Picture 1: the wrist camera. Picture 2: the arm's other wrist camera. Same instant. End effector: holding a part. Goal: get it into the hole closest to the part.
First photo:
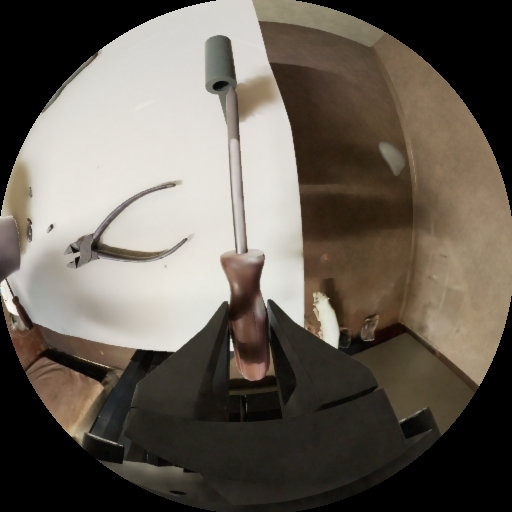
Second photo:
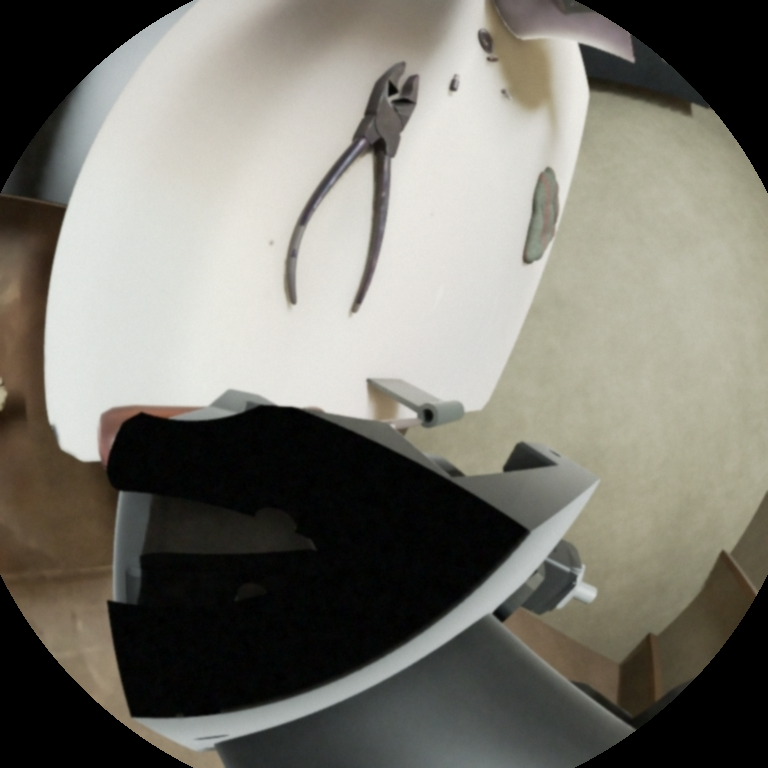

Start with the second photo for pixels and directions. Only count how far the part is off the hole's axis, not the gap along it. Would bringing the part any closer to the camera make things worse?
No

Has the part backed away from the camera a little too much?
Yes

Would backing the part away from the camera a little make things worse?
Yes

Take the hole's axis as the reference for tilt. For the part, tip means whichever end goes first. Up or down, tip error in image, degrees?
Down 2.5°

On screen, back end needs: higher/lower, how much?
Lower, 2.5°

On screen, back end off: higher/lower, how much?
Higher, 2.5°

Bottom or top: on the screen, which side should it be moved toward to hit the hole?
top

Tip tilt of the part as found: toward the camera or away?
As found, the tip is tilted 2.0° away from the camera.
